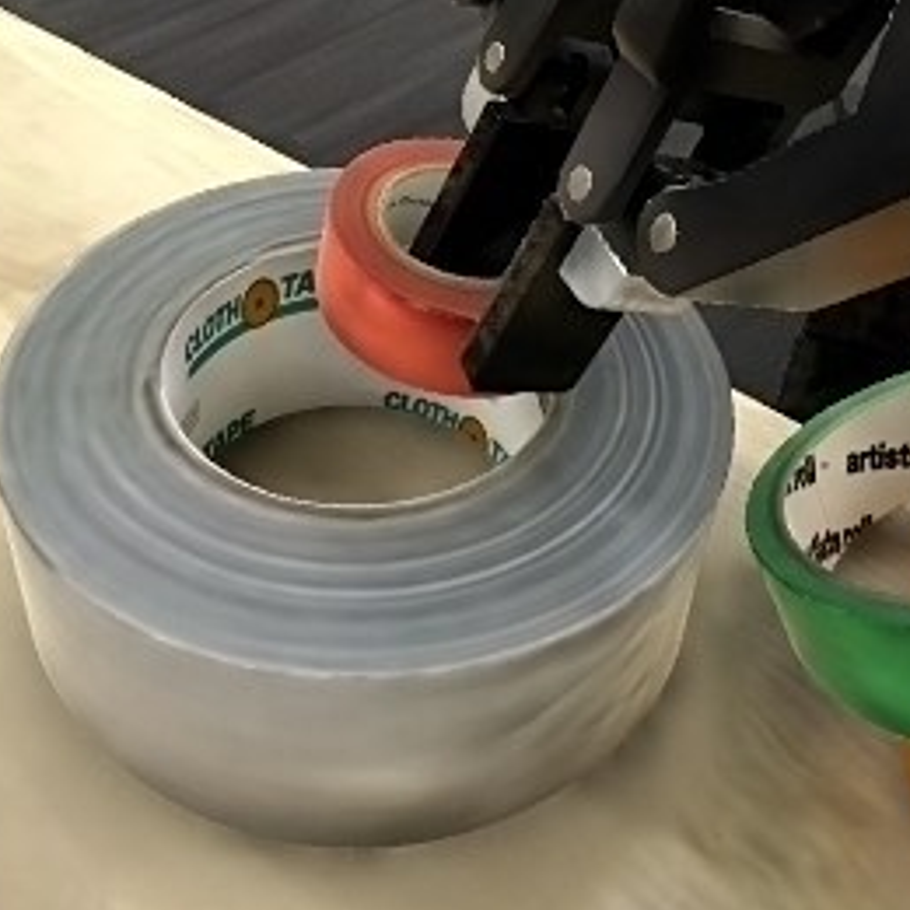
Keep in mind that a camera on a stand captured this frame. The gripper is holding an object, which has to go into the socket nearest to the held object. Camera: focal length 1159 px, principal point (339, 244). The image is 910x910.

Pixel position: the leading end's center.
(451, 295)
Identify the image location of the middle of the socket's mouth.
(360, 357)
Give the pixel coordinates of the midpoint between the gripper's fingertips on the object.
(486, 329)
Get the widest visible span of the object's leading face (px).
279
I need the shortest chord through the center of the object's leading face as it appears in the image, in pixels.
183
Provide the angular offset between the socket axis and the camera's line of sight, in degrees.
48
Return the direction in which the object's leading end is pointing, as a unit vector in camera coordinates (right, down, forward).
[-0.13, 0.76, 0.64]
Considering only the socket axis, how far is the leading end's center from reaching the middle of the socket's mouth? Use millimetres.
9 mm
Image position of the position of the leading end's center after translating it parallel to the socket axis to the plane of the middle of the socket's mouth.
(448, 331)
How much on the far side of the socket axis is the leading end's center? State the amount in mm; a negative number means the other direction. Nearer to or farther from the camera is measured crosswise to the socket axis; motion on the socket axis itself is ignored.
+9
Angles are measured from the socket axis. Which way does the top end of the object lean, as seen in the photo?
Right
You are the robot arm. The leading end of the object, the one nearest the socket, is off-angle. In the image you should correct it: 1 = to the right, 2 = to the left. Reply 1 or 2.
1
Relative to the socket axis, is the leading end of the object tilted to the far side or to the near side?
far side
